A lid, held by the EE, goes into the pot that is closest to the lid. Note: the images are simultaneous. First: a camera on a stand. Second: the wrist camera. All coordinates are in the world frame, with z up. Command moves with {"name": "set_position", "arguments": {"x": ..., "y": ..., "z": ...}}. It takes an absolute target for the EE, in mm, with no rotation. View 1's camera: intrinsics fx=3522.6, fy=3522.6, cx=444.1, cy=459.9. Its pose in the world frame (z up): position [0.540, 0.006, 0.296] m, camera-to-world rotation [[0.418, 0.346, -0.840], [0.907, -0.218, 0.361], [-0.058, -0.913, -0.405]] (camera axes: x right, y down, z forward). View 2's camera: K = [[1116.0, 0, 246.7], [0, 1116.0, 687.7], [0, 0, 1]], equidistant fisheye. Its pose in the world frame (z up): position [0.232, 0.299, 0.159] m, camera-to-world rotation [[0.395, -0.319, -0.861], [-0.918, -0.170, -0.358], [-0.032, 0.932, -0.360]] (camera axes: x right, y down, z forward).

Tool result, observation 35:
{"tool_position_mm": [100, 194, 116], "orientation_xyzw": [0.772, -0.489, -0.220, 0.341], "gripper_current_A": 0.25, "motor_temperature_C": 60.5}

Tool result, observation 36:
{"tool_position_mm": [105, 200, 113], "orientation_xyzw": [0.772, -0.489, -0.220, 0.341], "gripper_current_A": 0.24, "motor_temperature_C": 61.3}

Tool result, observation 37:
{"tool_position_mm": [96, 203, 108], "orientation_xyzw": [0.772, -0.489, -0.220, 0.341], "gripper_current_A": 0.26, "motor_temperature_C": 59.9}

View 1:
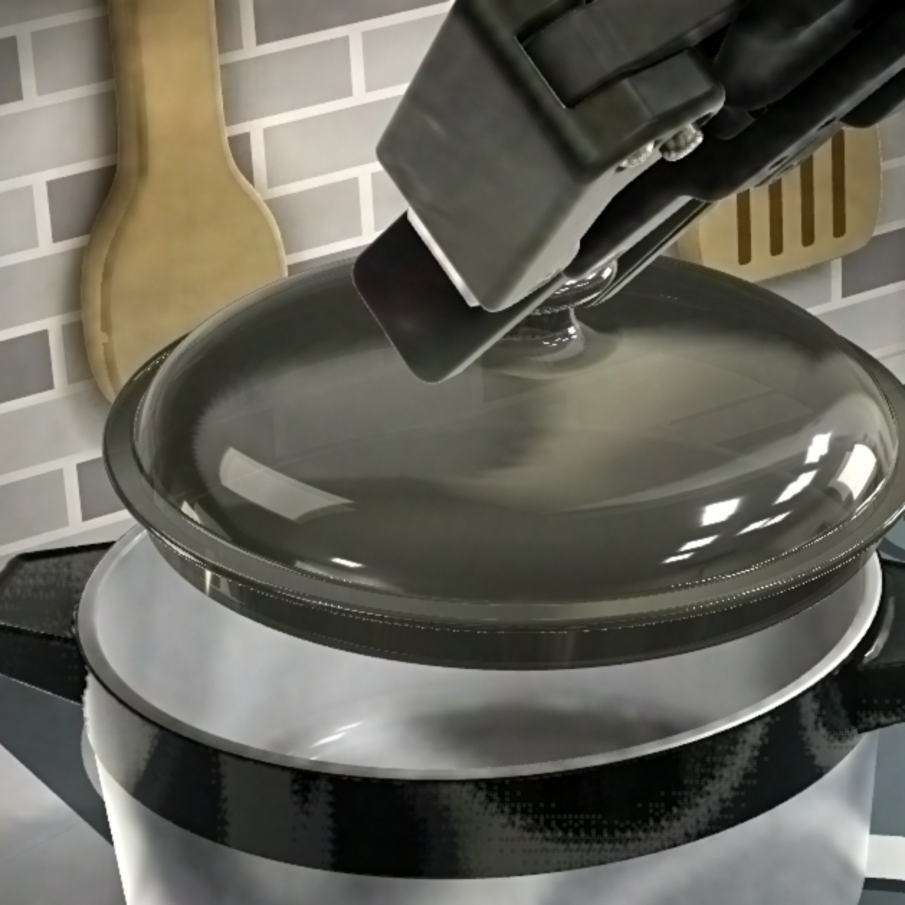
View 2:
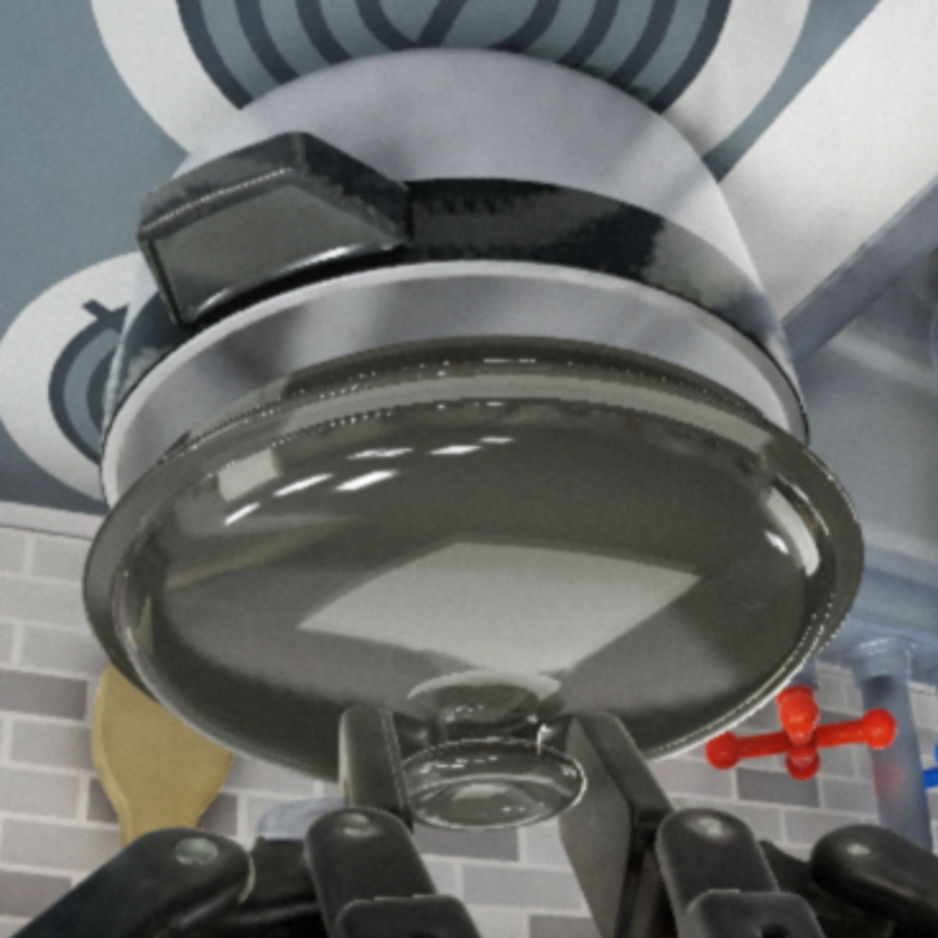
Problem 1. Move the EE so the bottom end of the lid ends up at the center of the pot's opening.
{"name": "set_position", "arguments": {"x": 88, "y": 200, "z": 90}}
